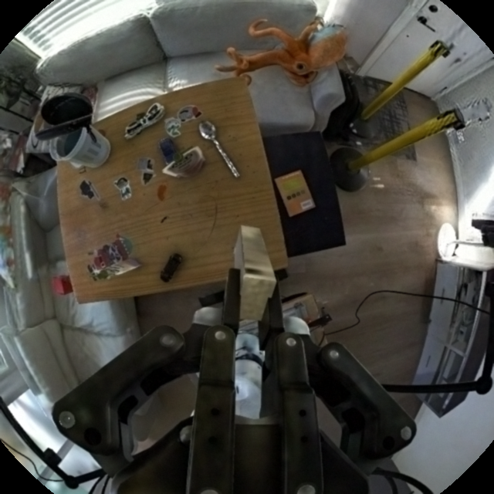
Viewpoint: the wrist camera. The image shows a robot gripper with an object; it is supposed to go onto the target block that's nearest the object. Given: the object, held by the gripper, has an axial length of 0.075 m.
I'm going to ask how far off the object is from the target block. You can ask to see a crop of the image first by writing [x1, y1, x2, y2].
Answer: [170, 170, 320, 320]
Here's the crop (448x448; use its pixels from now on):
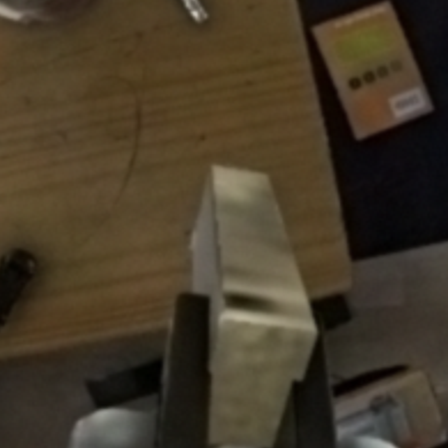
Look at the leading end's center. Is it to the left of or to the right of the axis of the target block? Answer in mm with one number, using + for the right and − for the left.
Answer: +0.2
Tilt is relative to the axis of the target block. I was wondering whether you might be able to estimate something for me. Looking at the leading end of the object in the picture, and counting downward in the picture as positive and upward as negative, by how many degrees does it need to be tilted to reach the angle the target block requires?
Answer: +19°
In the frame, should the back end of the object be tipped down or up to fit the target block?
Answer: up
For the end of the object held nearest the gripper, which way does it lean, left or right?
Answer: right
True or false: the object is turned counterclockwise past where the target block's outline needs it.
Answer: True
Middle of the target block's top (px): (228, 212)
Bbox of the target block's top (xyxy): [188, 159, 268, 264]
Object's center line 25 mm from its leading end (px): (234, 255)
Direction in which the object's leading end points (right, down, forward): [-0.05, -0.40, 0.91]
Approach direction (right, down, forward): [-0.01, -0.08, 1.00]
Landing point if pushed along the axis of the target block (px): (228, 212)
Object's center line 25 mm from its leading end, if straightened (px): (230, 219)
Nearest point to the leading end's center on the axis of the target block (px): (228, 213)
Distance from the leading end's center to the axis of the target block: 0.2 mm
